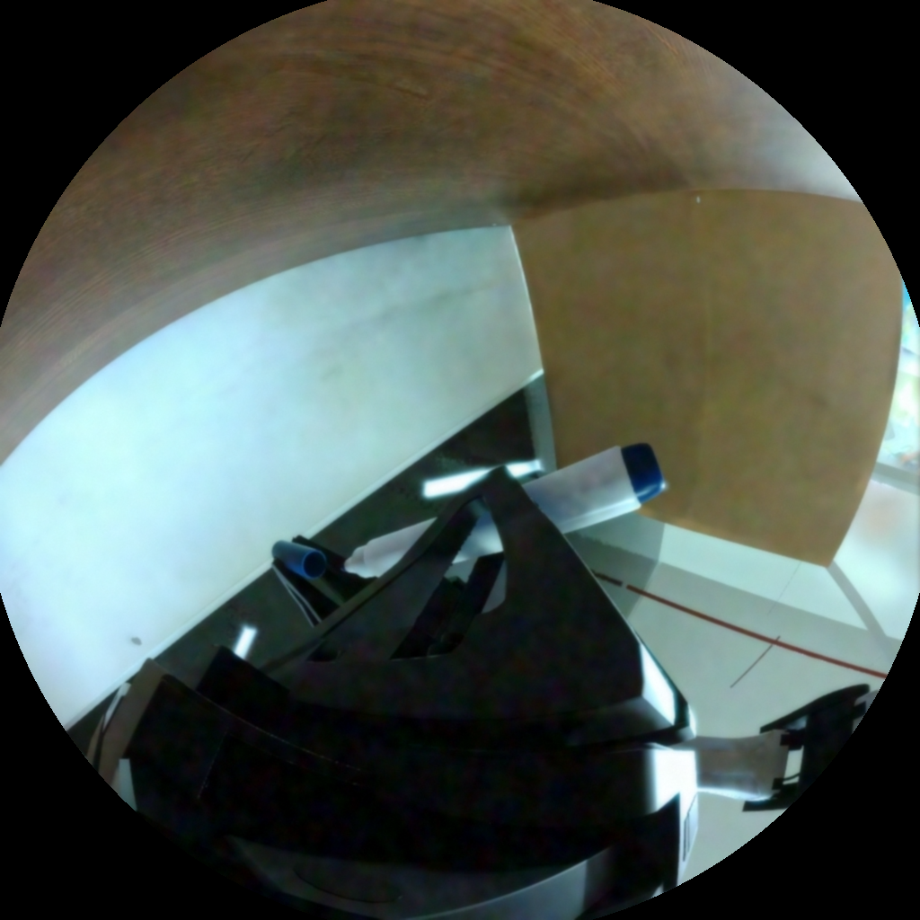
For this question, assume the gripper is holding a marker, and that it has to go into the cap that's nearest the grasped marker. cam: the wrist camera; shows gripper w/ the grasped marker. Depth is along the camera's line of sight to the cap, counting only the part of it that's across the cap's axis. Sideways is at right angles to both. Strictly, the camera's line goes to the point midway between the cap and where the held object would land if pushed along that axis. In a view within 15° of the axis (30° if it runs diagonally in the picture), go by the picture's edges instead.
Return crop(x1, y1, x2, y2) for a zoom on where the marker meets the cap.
crop(290, 530, 390, 630)
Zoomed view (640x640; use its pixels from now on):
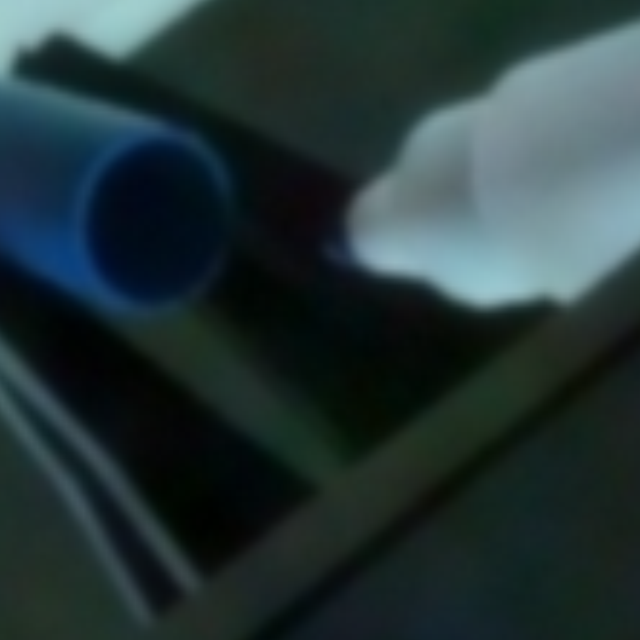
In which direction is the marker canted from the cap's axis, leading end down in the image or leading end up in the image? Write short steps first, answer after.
Leading end at (333,241)
30 mm back along its center line: (597,174)
If it were straight, that would be at (630,331)
The difference has a component of 139.8 px up in the image
At about 16.25 px/mm, that's 139.8 / 16.25 = 8.6 mm
Its rear end leans asin(8.6 / 30) = 17° that way, so its leading end points down in the image
Answer: down
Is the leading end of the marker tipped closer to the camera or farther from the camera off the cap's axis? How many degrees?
farther, 9 degrees
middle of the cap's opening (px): (155,221)
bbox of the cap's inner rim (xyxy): [83, 138, 225, 304]
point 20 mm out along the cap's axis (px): (301,275)
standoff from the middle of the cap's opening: 23.7 mm
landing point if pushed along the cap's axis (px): (156,182)
